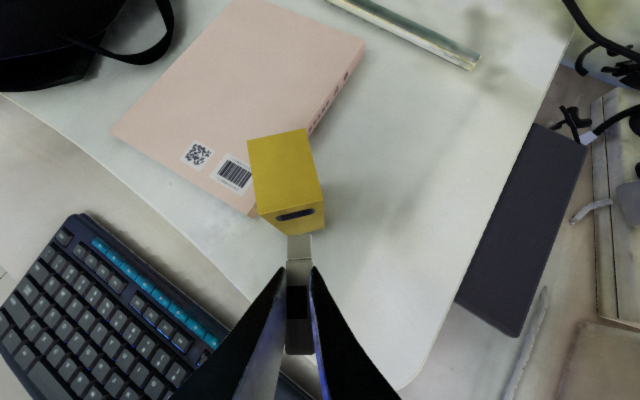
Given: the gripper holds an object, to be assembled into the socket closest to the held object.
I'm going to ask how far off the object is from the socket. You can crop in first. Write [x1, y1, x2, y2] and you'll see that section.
[190, 140, 410, 360]
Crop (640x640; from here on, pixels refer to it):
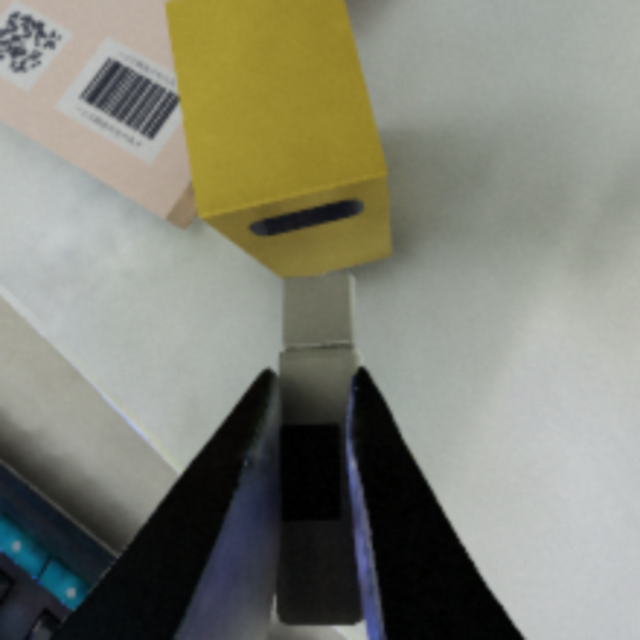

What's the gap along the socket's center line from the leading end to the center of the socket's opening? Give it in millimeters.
12.1 mm

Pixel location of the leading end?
(318, 276)

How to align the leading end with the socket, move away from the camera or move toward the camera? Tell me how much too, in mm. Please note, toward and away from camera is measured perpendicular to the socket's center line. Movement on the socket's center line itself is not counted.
Hard to tell from this view: somewhere between 1.0 mm toward and 9.0 mm away. A closer look or another angle would help.

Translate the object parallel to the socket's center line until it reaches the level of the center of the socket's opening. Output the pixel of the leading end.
(305, 212)

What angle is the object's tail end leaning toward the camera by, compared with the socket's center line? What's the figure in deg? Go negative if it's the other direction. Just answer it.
2

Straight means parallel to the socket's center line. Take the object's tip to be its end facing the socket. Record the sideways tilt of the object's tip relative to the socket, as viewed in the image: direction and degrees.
Right, 11°

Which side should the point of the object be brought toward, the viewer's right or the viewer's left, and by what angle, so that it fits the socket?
The viewer's left, 11°

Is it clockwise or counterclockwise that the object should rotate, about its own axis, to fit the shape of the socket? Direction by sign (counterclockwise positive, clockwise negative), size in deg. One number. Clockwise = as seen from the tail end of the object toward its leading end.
-7

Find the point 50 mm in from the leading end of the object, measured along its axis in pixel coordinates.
(323, 606)

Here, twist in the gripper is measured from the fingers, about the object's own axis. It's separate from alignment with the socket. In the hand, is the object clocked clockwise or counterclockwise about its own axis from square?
counterclockwise

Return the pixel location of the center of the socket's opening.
(308, 218)

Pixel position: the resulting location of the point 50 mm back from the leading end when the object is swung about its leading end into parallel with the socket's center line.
(384, 592)

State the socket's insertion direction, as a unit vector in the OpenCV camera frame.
[-0.23, -0.93, 0.29]

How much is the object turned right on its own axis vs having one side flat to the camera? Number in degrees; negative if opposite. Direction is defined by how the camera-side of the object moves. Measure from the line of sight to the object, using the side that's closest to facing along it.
-14
